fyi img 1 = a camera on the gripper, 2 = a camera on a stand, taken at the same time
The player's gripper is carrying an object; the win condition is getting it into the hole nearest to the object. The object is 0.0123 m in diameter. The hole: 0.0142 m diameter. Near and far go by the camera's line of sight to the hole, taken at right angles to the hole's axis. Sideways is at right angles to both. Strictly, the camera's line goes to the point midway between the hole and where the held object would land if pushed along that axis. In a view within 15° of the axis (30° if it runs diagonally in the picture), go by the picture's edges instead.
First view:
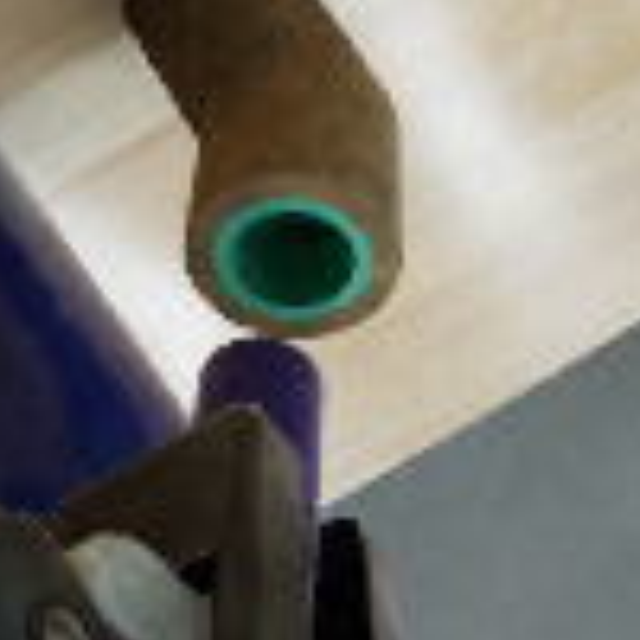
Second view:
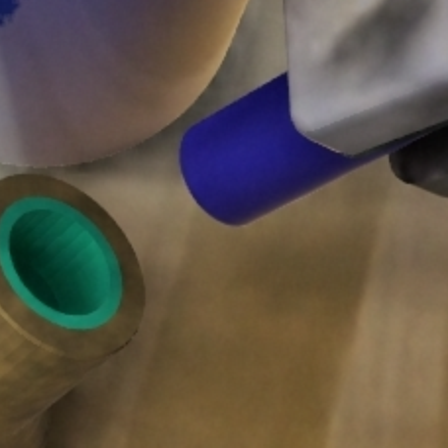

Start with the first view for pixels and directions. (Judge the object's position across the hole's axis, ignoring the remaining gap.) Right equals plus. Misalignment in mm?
-2 mm
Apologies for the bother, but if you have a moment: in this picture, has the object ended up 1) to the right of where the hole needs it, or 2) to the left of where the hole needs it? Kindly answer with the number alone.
2
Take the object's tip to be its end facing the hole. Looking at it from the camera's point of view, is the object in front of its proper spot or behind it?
front
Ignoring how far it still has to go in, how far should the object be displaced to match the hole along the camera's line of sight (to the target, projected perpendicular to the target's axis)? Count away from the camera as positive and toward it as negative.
+5 mm
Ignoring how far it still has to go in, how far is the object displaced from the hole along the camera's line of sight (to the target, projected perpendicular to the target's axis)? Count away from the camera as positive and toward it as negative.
-5 mm
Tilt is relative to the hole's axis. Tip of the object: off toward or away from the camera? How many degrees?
Away, 10°
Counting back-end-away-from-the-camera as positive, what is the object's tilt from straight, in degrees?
-10 degrees
